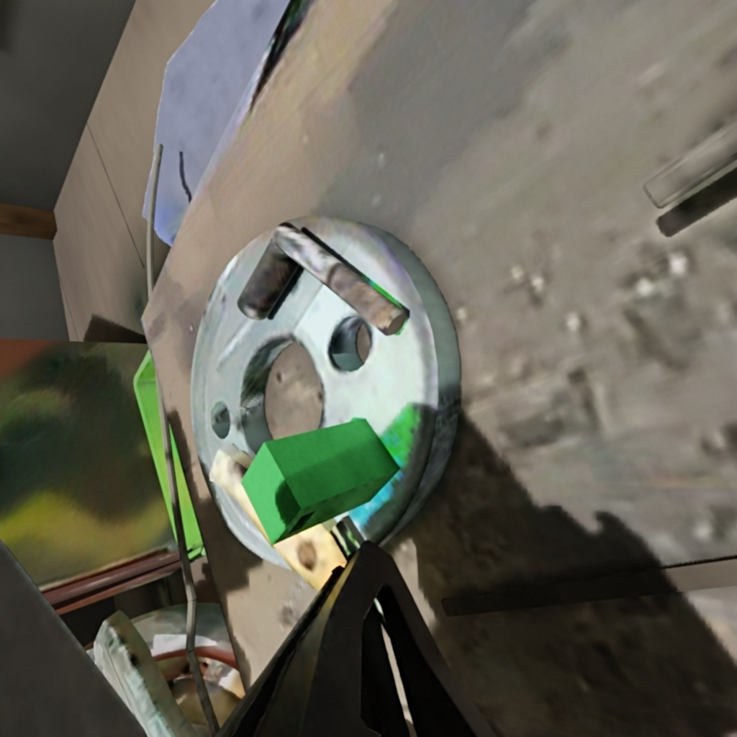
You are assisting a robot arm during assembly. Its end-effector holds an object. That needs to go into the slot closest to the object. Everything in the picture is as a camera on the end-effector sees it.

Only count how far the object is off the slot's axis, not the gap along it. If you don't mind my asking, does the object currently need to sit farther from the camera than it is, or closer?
closer
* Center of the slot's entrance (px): x=301, y=522
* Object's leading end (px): x=339, y=522
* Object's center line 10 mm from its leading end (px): x=354, y=548
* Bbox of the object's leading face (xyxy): [329, 514, 349, 531]
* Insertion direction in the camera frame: [-0.54, -0.72, 0.43]
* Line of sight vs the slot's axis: 76°
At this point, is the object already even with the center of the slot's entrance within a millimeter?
No
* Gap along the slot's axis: 0.4 cm
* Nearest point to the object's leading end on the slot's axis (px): x=308, y=535
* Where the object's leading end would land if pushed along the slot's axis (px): x=332, y=511
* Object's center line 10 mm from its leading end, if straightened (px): x=354, y=548
